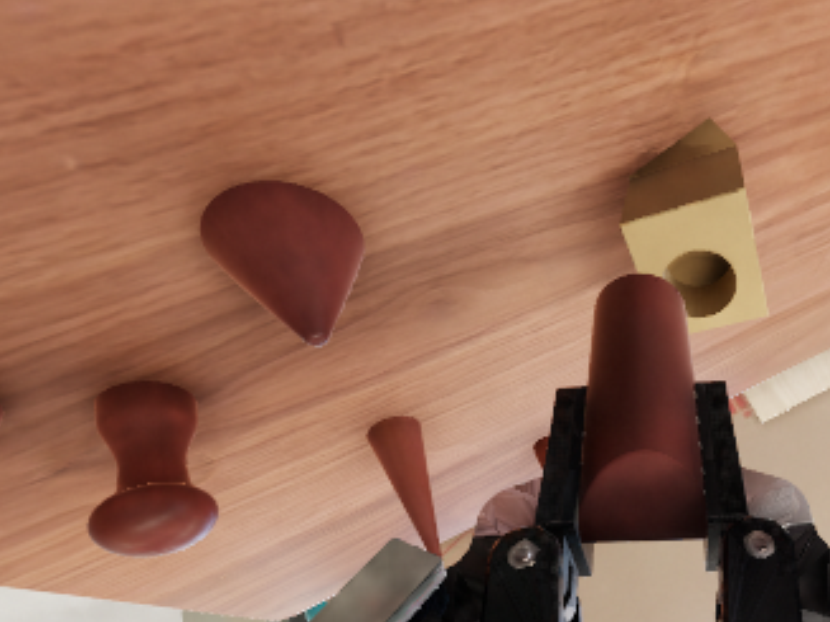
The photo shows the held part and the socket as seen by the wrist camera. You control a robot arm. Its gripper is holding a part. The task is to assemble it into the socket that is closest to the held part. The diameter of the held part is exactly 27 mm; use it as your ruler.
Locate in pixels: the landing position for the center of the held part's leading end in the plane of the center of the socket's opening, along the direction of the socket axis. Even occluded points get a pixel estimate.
(648, 251)
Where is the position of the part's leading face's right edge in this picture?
(685, 314)
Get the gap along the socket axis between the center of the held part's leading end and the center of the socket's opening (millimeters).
38.4
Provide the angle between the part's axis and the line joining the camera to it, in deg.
34
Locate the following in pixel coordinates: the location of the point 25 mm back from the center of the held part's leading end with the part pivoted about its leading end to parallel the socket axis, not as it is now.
(633, 368)
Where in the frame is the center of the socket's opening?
(698, 285)
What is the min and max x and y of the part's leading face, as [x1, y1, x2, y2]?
[594, 272, 685, 349]
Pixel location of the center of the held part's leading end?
(640, 313)
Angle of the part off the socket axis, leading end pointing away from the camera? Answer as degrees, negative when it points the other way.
0
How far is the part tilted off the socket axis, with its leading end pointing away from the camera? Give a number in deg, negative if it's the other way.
0
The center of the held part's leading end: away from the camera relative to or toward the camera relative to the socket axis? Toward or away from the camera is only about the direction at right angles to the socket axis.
Toward
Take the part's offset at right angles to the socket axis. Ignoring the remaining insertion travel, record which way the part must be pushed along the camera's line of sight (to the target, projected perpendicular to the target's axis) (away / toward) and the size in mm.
Away, 12.4 mm
